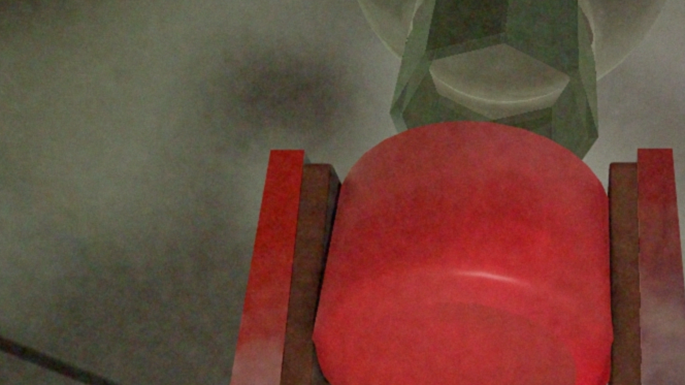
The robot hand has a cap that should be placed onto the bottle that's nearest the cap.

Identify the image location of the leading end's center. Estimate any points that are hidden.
x=475, y=207
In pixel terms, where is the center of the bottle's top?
x=494, y=124
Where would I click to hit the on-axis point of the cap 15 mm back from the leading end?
x=467, y=310
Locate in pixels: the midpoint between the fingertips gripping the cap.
x=475, y=186
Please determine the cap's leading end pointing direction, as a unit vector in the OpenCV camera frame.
[0.04, -0.72, 0.69]
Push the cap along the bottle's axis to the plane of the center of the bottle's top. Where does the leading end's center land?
x=482, y=144
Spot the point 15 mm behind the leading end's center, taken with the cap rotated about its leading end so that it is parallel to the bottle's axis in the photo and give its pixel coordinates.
x=466, y=290
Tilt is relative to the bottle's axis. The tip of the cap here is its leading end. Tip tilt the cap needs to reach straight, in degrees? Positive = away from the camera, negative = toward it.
+12°
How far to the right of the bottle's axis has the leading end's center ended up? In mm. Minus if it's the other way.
-1.2
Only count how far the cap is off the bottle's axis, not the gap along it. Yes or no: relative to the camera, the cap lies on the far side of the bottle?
Yes
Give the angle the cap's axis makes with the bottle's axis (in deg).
12
